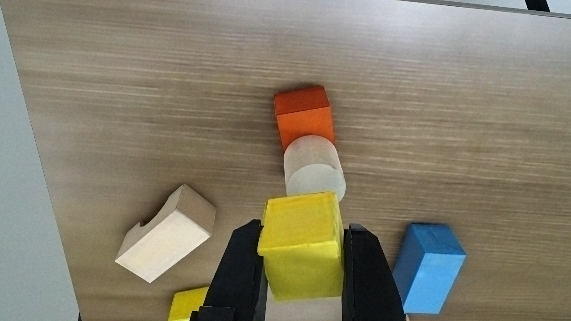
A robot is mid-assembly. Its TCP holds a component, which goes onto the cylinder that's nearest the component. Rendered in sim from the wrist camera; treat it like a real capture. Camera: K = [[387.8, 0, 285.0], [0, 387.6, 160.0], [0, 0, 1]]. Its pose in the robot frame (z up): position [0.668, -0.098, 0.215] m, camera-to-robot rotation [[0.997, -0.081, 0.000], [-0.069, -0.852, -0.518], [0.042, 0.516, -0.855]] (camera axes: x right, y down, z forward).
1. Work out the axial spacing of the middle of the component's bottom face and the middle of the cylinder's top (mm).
27
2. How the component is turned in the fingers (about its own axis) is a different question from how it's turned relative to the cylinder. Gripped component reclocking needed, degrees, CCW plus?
-11°
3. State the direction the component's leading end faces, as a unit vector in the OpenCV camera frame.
[0.08, -0.54, 0.84]
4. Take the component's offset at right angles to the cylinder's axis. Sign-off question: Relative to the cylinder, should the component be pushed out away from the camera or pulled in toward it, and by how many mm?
Out away from the camera, 4 mm
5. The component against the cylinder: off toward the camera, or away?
toward the camera
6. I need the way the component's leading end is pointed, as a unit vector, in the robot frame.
[0.12, 0.03, -0.99]
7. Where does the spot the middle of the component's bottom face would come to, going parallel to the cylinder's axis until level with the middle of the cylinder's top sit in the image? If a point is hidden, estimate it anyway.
(301, 185)
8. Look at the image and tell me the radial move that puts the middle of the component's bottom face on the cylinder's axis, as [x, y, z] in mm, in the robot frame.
[7.0, -3.3, 0.0]
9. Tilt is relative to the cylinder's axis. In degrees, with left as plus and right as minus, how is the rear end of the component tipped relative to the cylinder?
+7°
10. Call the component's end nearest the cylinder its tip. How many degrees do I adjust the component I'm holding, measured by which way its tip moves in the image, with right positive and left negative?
-7°
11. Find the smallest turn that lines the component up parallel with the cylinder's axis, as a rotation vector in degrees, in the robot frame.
[-1, 7, 0]
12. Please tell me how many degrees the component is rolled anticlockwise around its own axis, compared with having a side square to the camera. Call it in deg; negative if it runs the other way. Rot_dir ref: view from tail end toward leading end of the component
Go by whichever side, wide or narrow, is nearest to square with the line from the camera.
13
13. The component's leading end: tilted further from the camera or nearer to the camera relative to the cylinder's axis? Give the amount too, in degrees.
1 degree nearer
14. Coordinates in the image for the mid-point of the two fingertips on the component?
(305, 235)
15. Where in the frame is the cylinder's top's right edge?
(346, 184)
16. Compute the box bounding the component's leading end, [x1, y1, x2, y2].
[265, 189, 345, 248]
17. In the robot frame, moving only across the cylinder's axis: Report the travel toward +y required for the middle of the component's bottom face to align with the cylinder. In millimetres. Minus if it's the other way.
-3
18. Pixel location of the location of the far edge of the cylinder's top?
(319, 212)
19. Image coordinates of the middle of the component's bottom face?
(306, 220)
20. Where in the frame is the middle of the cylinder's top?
(316, 189)
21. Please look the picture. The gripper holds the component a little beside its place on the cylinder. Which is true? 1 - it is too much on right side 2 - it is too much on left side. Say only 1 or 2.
2
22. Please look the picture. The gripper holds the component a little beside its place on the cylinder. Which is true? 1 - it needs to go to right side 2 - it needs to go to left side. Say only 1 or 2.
1
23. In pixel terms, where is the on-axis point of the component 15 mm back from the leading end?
(305, 246)
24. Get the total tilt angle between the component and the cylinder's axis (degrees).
7
